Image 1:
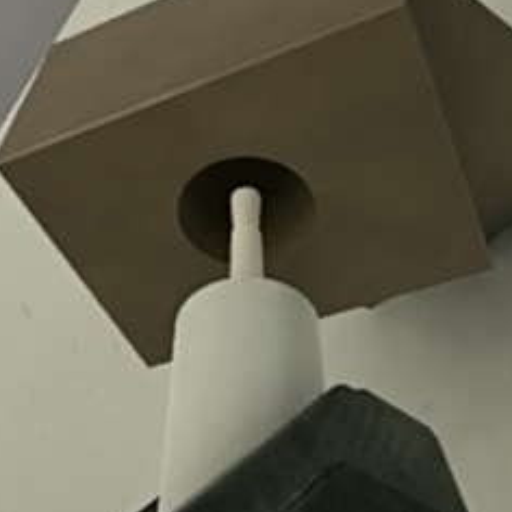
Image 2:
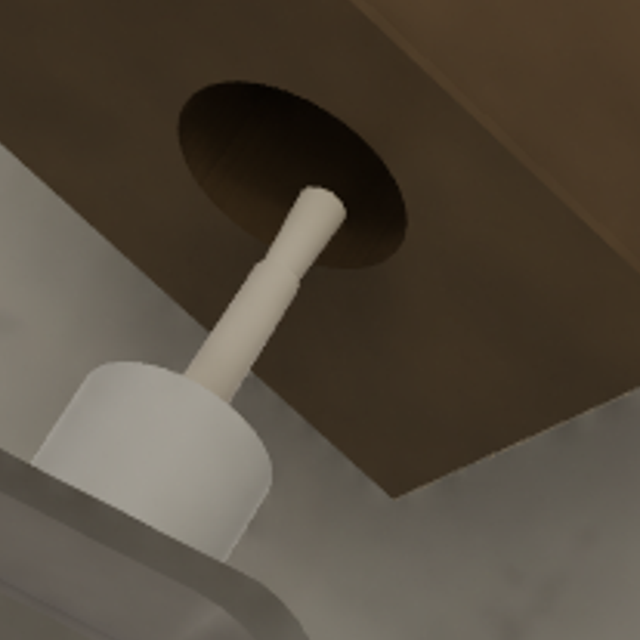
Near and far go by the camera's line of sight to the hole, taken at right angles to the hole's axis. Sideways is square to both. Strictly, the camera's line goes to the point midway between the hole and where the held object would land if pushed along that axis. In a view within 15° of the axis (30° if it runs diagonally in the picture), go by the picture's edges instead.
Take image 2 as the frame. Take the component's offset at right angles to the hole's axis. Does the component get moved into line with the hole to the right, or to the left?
left

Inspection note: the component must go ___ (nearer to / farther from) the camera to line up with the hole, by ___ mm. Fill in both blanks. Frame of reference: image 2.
Farther from, 3.9 mm

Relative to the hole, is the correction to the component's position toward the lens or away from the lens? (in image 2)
Away from the lens
